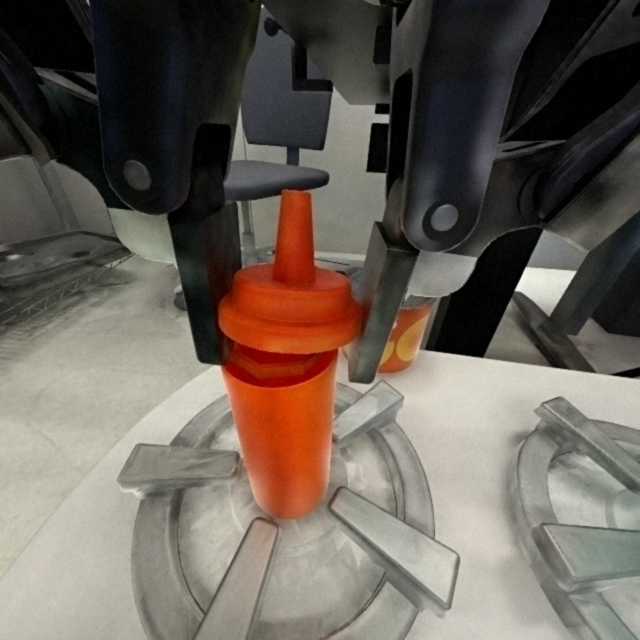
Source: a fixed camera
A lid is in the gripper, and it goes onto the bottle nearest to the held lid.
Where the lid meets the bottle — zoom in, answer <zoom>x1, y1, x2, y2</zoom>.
<zoom>170, 180, 470, 480</zoom>
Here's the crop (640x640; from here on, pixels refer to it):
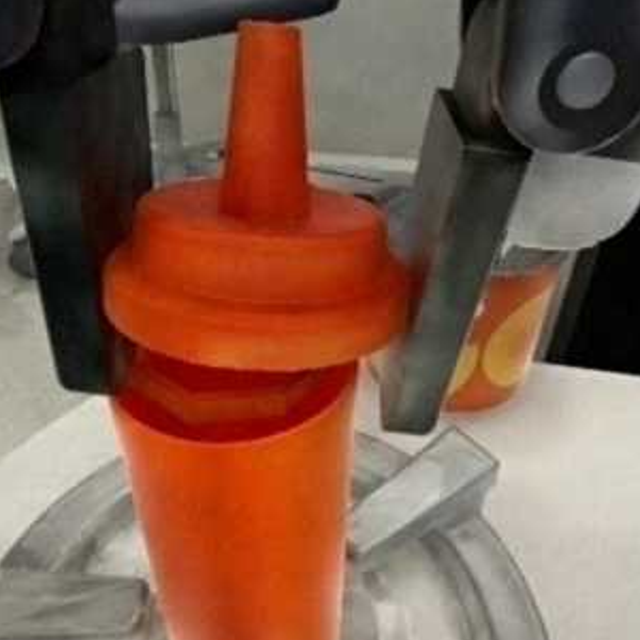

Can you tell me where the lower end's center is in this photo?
(259, 301)

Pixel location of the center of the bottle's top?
(232, 327)

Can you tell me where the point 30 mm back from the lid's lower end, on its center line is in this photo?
(280, 30)

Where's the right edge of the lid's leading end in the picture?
(399, 308)

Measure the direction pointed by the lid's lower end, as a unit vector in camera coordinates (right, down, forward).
[-0.11, 0.92, 0.36]

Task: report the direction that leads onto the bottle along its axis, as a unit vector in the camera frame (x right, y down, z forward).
[-0.04, 0.82, 0.57]

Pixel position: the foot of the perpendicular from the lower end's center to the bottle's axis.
(229, 274)

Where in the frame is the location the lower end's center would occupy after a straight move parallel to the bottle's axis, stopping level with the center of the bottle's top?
(260, 356)

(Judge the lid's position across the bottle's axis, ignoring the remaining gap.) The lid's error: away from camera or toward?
Toward the camera.

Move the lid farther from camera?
Yes

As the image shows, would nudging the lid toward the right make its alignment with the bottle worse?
Yes

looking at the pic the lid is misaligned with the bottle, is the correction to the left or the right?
to the left

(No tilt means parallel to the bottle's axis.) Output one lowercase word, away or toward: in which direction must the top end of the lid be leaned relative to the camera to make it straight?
toward

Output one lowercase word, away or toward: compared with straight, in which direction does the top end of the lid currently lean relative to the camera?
away

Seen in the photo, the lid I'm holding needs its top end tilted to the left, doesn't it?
Yes

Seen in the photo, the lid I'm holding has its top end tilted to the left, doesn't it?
No

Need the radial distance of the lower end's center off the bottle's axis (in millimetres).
7.4 mm
